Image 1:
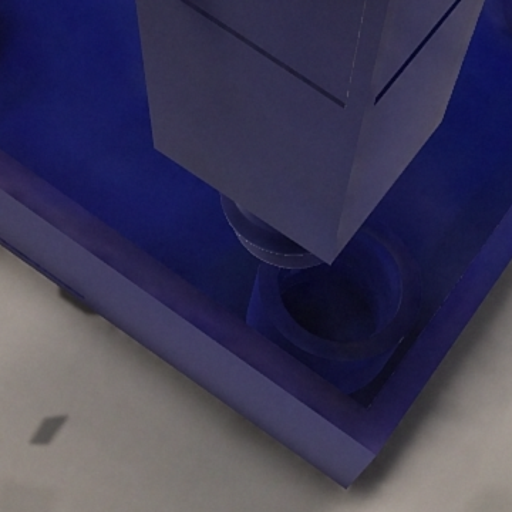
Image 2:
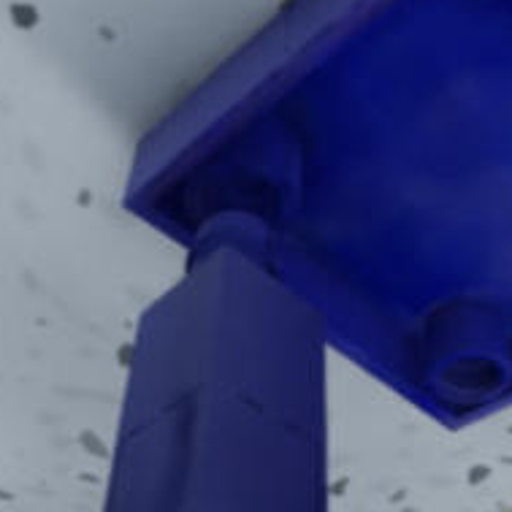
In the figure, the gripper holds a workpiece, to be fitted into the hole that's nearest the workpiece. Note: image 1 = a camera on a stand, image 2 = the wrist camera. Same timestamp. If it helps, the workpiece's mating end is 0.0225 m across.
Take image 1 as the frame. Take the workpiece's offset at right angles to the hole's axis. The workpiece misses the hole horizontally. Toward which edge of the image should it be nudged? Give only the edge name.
right

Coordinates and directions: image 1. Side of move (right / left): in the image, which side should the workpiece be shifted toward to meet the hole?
Right

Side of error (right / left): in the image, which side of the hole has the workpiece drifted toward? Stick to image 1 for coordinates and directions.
Left

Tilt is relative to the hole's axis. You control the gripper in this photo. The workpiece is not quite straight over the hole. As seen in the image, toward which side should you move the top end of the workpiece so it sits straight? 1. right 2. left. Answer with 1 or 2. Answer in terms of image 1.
1

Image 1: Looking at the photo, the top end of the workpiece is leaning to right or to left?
left

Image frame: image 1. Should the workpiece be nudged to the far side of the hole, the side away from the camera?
Yes
